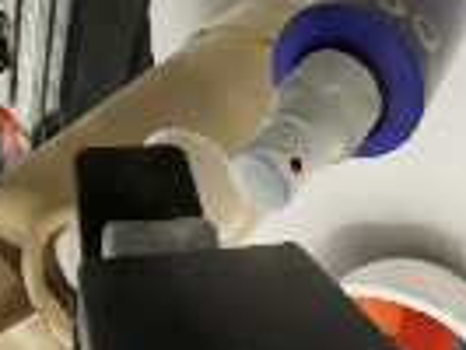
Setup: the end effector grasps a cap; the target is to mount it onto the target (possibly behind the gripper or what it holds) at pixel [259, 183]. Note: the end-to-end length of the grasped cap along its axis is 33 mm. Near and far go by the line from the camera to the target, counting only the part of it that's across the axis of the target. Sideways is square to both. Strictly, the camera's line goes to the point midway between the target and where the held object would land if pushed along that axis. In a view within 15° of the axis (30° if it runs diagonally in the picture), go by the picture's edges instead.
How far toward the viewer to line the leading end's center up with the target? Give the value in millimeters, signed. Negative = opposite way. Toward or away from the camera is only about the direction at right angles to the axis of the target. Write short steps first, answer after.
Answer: Leading end at (193, 183), target at (259, 183)
Gap along the axis ≈ 16.9 mm
Pushed straight on, it lands at (234, 143)
Its miss has a component of 11.1 px toward the viewer
Scale that way ≈ 2.93 px/mm
Offset = 11.1 / 2.93 = 3.8 mm
So: -3.8
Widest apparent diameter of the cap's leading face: 126 px
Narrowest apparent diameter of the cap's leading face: 80 px
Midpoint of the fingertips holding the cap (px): (120, 204)
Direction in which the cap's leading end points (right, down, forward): [0.60, -0.47, 0.65]
